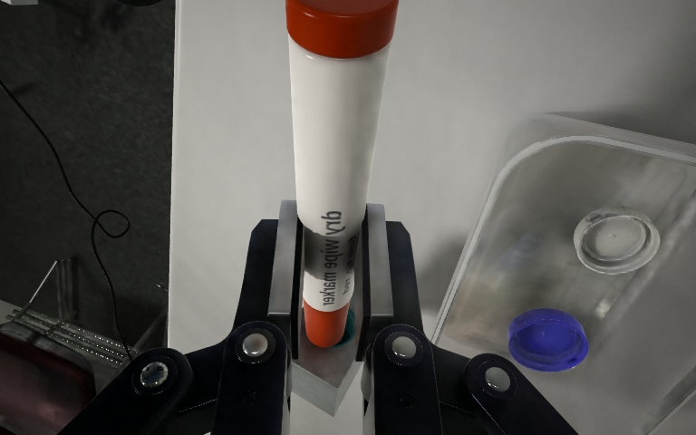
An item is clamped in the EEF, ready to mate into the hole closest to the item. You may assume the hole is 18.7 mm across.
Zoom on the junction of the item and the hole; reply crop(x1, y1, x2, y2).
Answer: crop(250, 210, 400, 360)
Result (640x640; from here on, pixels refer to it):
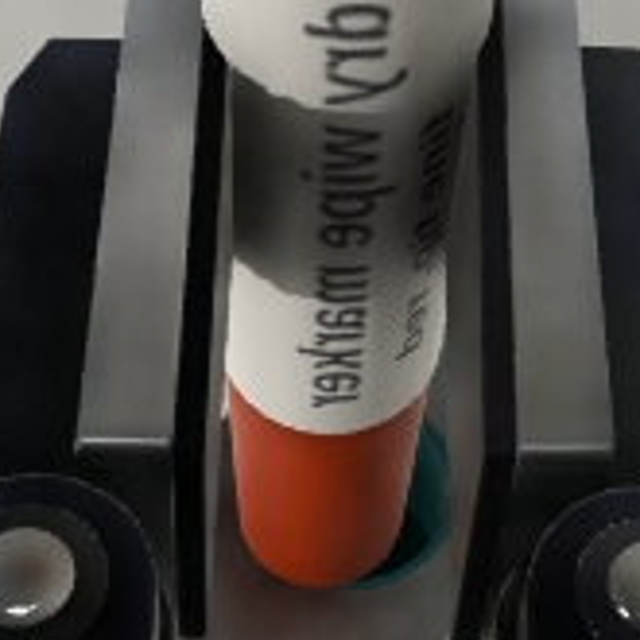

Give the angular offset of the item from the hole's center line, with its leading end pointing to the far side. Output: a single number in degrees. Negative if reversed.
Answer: 0

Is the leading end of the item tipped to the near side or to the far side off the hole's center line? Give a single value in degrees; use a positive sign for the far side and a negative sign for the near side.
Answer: 0

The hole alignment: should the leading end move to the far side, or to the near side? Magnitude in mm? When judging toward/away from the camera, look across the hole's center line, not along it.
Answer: far side, 3.3 mm

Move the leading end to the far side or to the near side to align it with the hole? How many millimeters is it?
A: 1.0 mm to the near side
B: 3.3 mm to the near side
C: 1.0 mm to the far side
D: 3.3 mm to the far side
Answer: D

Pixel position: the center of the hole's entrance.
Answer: (351,486)

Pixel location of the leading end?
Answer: (320,510)

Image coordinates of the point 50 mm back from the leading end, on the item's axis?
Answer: (335,237)

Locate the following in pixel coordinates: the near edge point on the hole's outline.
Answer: (345,580)

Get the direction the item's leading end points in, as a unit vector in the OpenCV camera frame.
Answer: [-0.06, 0.61, 0.79]

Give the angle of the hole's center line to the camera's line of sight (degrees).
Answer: 23 degrees

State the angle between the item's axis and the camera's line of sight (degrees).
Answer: 23 degrees

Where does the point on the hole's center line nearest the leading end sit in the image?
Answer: (352,479)

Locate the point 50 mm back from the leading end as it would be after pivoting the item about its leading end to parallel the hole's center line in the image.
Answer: (335,239)

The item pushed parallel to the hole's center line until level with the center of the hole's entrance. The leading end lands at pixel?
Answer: (320,517)
